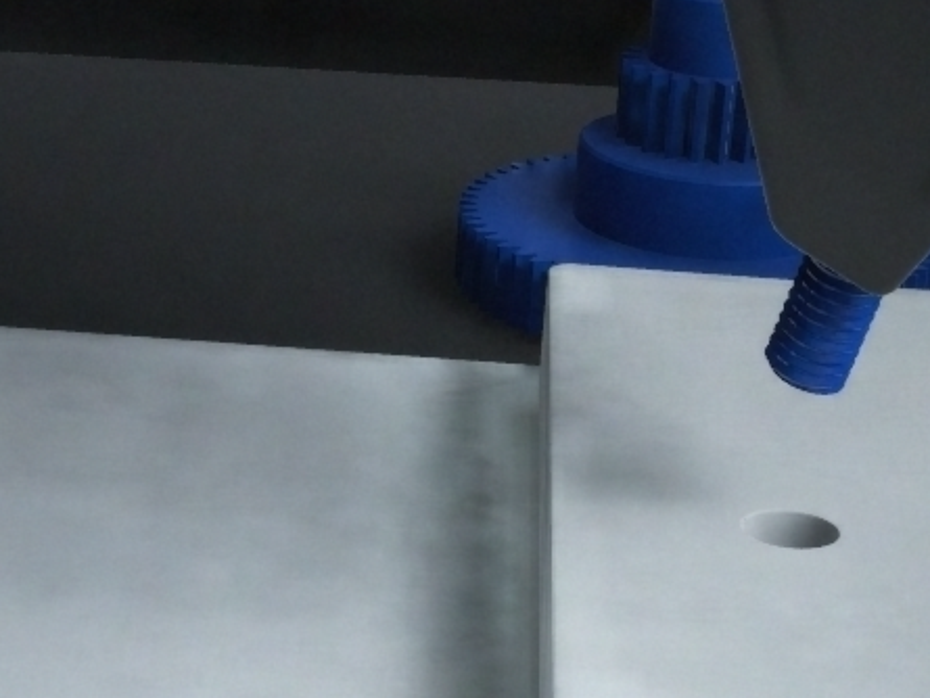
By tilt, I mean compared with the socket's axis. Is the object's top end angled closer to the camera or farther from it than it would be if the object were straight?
It's angled closer to the camera.
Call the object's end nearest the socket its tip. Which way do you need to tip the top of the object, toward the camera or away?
away
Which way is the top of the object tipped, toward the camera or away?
toward
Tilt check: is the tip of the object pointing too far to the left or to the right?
left
